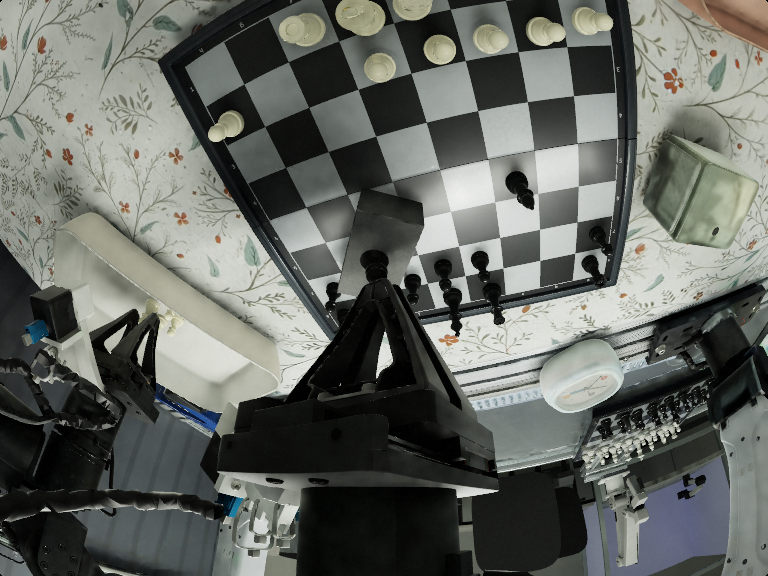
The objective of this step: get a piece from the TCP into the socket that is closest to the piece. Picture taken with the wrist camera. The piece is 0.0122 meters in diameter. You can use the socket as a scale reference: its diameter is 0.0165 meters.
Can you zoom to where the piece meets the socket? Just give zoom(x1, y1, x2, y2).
zoom(330, 230, 430, 330)
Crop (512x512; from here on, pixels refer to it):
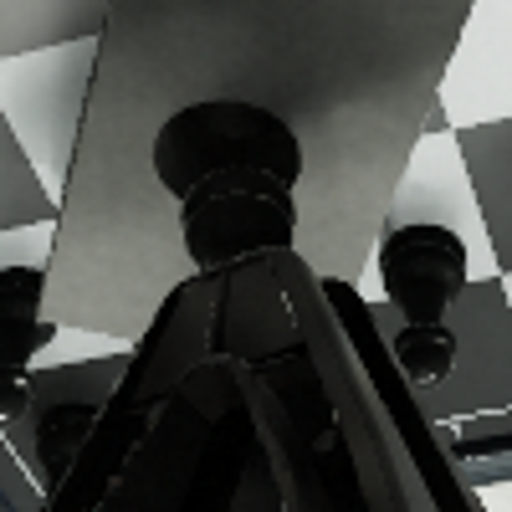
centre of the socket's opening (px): (226, 159)
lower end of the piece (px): (237, 206)
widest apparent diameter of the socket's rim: 149 px
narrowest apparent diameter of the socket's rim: 114 px
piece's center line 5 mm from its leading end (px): (239, 239)
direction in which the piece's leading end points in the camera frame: [-0.04, -0.74, 0.67]
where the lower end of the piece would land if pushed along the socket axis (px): (242, 160)
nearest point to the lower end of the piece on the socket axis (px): (221, 204)

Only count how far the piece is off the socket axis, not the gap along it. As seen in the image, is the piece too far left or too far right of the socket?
Too far right

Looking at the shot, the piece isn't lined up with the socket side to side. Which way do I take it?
Left
